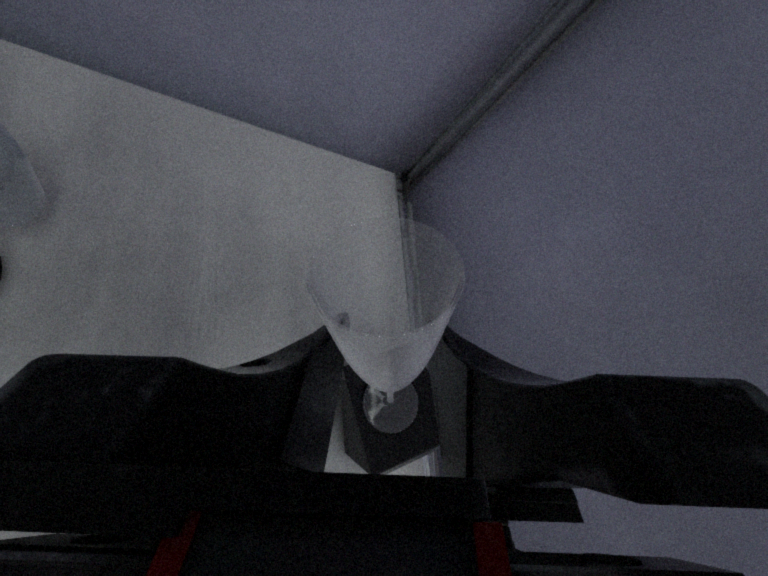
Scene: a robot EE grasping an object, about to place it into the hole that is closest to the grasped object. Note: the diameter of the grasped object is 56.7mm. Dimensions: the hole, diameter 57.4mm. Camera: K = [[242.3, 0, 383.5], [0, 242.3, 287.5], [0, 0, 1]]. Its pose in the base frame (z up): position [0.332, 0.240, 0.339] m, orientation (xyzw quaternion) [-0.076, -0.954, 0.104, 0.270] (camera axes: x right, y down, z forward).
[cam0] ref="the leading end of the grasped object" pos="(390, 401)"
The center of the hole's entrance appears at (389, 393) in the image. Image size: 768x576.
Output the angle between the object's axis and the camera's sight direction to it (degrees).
12°
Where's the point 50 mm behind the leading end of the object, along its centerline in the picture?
(389, 387)
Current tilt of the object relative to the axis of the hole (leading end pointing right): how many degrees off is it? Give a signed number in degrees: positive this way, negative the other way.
0
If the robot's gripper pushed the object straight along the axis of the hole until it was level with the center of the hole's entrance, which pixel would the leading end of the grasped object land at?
(390, 402)
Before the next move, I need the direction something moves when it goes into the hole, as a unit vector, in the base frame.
[-0.37, 0.51, -0.78]
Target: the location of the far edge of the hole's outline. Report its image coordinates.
(388, 366)
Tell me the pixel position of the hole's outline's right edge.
(416, 392)
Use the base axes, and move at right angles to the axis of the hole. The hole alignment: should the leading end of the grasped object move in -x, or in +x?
-x
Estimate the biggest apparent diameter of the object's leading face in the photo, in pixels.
60 px
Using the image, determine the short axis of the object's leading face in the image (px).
55 px
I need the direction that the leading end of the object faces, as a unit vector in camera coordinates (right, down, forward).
[0.03, 0.60, 0.80]
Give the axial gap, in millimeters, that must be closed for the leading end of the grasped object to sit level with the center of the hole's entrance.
Can't tell exactly from this far: probably 0 to 10 mm. A closer look would settle it.
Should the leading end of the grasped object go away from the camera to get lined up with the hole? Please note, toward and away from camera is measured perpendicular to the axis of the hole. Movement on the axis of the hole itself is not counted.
Yes
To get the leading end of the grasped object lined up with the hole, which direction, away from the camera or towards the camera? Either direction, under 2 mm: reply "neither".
Away
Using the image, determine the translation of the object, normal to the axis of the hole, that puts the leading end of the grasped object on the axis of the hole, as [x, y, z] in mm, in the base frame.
[-2.7, -7.7, -3.8]
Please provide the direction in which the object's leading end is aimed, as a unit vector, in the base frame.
[-0.40, 0.47, -0.79]
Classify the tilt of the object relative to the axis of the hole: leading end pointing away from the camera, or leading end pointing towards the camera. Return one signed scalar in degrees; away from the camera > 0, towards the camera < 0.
3
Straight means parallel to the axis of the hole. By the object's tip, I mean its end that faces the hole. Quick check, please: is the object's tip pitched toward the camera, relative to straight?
No
